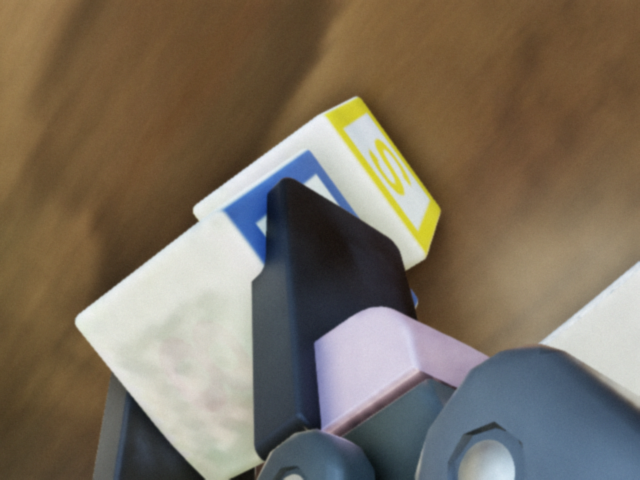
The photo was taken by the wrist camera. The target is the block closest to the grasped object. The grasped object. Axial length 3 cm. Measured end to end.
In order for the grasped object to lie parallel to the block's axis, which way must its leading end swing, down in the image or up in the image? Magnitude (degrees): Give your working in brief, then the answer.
Leading end at (296, 269)
30 mm back along its center line: (213, 363)
If it were straight, that would be at (231, 346)
The difference has a component of 20.0 px down in the image
At about 7.33 px/mm, that's 20.0 / 7.33 = 2.7 mm
Its rear end leans asin(2.7 / 30) = 5° that way, so its leading end points up in the image
Answer: 5° down
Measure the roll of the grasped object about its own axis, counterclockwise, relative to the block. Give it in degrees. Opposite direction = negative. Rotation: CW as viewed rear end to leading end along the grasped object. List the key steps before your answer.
Across its leading end, its midline runs from (241, 195) to (350, 341)
Matched to the block, that would run from (240, 195) to (351, 341)
So it's rolled about 1° clockwise
Answer: -1
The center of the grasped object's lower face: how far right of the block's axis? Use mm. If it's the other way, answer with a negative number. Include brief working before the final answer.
Leading end at (296, 269), block at (304, 233)
Gap along the axis ≈ 2.6 mm
Pushed straight on, it lands at (300, 264)
Its miss has a component of 4.3 px left
Scale that way ≈ 5.82 px/mm
Offset = 4.3 / 5.82 = 0.7 mm
Answer: -0.7
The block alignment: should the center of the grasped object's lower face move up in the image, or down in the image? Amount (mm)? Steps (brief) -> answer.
Leading end at (296, 269), block at (304, 233)
Gap along the axis ≈ 2.6 mm
Pushed straight on, it lands at (300, 264)
Its miss has a component of 31.4 px down in the image
Scale that way ≈ 5.73 px/mm
Offset = 31.4 / 5.73 = 5.5 mm
Answer: 5.5 mm up
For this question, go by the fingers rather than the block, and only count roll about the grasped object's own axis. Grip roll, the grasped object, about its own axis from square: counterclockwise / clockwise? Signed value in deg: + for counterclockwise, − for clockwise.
-8
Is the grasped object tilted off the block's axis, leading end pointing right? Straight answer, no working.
Yes
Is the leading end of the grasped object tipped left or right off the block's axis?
Right
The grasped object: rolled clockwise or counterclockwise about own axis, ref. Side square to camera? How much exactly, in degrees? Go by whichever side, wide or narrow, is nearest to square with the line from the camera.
14° clockwise
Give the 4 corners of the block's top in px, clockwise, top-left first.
(188, 210), (320, 107), (429, 257), (290, 345)
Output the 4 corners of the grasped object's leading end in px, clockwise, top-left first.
(181, 240), (309, 144), (423, 301), (285, 376)
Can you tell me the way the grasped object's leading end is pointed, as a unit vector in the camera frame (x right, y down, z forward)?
[0.32, -0.36, 0.88]
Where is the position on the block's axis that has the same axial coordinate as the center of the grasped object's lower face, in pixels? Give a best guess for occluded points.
(300, 237)
